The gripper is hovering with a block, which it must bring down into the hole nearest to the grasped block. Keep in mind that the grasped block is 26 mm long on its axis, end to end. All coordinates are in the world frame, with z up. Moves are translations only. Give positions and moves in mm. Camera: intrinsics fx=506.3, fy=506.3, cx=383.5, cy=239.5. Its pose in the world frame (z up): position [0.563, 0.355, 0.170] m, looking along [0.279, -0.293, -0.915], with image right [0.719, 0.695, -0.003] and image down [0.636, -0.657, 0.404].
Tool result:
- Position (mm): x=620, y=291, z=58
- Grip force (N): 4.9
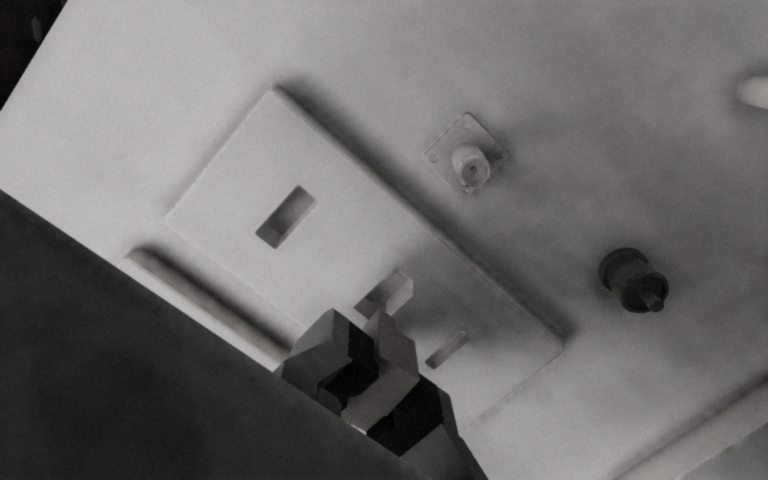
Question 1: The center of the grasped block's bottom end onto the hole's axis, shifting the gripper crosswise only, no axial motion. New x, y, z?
x=617, y=300, z=58
